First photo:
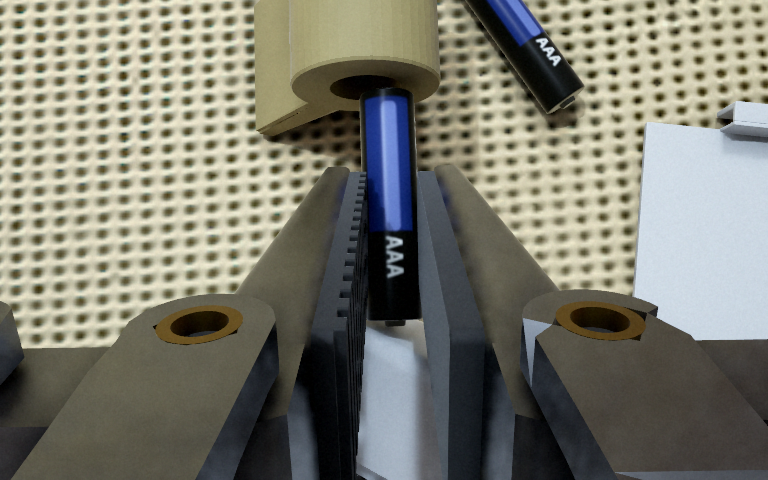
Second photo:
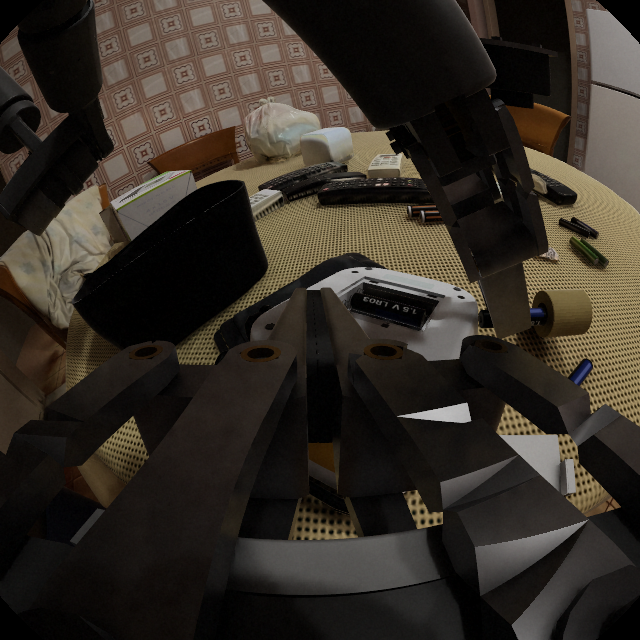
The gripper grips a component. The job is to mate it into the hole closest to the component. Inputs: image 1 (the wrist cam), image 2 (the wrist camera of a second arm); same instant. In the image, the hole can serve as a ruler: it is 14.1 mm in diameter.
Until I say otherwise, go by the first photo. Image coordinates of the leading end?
(386, 94)
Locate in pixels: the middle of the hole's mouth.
(365, 88)
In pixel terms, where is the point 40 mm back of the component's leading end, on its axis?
(394, 302)
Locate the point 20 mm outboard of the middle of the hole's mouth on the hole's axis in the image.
(369, 188)
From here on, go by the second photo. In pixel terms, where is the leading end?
(542, 316)
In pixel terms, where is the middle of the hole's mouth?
(542, 314)
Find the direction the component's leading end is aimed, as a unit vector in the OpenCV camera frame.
[0.98, -0.04, -0.21]
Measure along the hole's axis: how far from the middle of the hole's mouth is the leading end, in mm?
2.1 mm
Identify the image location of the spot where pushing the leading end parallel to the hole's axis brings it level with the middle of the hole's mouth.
(545, 316)
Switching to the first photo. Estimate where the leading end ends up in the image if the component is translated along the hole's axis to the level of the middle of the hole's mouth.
(386, 83)
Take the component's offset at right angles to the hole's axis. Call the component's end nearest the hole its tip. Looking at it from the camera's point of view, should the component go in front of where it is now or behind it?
behind
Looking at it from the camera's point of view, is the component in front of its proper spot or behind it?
front
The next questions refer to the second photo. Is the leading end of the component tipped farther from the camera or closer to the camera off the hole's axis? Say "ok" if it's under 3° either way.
ok
